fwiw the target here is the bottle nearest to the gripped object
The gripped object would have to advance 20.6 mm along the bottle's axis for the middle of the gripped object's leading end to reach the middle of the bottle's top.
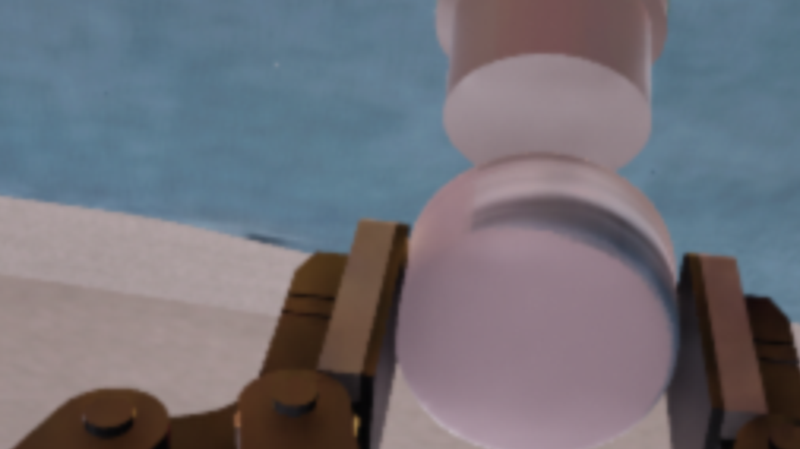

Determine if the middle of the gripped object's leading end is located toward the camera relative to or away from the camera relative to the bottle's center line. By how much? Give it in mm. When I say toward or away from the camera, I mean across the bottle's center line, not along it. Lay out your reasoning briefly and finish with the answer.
Leading end at [541, 268], bottle at [547, 123]
Gap along the axis ≈ 20.6 mm
Pushed straight on, it lands at [547, 156]
Its miss has a component of 32.6 px away from the camera
Scale that way ≈ 3.98 px/mm
Offset = 32.6 / 3.98 = 8.2 mm
So: away, 8.2 mm
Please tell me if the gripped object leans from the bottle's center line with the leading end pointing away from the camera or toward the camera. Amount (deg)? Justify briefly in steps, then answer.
If it were straight, the gripped object would be seen about 57° from end-on
It's seen about 33° from end-on
Its tail end leans 57 - 33 = 24° toward the camera, so its leading end points away from the camera
So: away, 24°
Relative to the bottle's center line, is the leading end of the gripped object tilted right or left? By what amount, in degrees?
0°
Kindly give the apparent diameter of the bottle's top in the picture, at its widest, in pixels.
209 px
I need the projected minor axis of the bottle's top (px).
129 px
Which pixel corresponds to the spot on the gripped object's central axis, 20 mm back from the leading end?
[537, 349]
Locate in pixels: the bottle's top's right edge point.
[652, 129]
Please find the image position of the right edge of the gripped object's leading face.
[674, 274]
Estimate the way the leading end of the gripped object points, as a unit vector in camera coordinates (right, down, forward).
[0.00, -0.45, 0.89]
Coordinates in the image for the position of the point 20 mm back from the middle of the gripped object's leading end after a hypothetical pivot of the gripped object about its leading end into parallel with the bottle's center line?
[534, 390]
